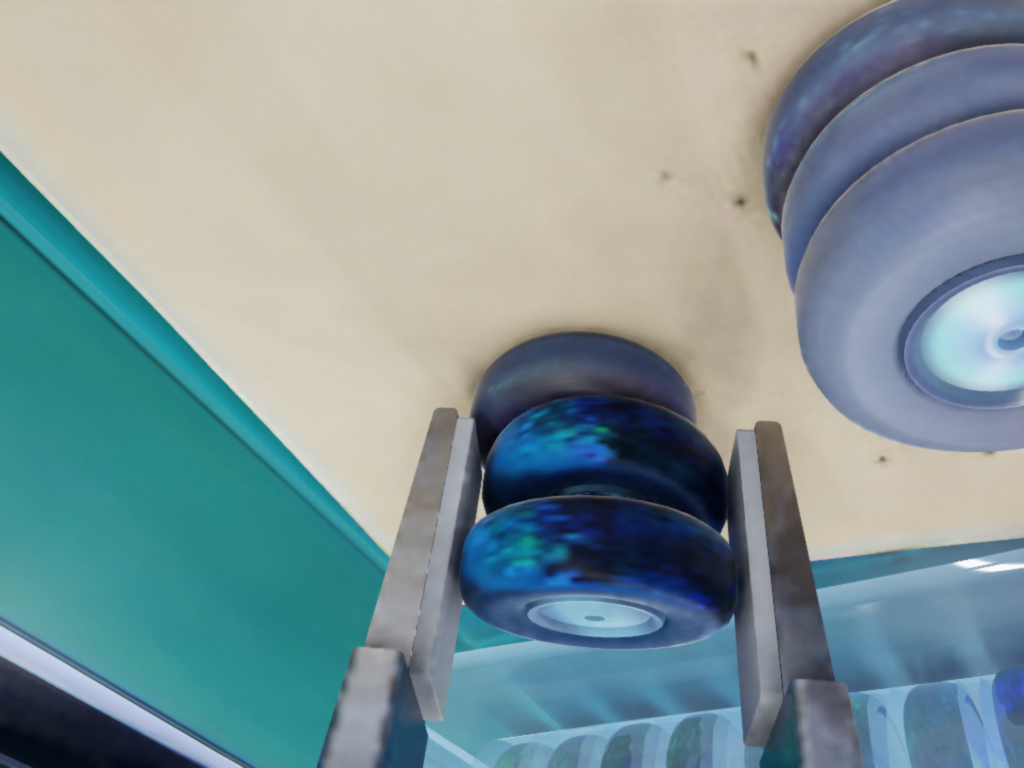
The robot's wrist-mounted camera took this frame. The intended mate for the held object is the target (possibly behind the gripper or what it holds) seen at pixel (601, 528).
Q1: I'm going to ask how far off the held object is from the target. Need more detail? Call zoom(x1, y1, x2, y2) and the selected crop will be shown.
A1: zoom(440, 320, 860, 740)
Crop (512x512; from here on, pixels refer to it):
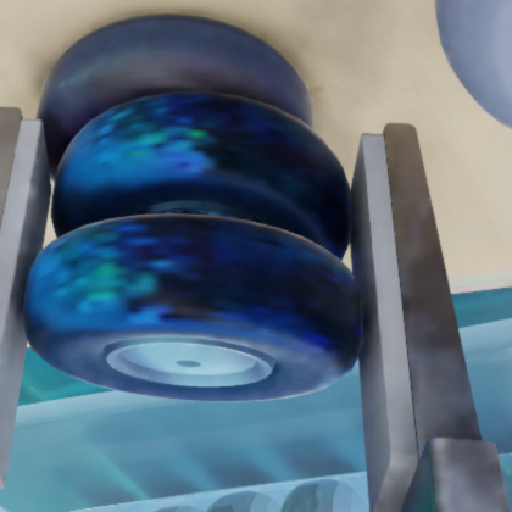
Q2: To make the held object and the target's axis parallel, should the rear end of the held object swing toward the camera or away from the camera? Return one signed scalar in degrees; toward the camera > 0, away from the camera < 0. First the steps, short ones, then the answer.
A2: If it were straight, the held object would be seen about 57° from end-on
It's seen about 70° from end-on
Its rear end leans 70 - 57 = 13° away from the camera, so its leading end points toward the camera
=> 13
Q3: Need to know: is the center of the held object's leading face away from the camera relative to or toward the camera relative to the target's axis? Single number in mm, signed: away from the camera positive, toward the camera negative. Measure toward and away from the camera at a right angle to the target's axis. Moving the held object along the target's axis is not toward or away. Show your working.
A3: Leading end at [193, 264], target at [196, 253]
Gap along the axis ≈ 6.9 mm
Pushed straight on, it lands at [196, 222]
Its miss has a component of 30.7 px toward the camera
Scale that way ≈ 4.04 px/mm
Offset = 30.7 / 4.04 = 7.6 mm
=> -7.6
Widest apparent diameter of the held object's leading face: 304 px
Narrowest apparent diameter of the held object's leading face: 103 px
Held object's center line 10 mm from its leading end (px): [190, 337]
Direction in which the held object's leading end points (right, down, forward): [0.09, -0.87, 0.48]
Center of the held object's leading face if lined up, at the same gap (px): [194, 294]
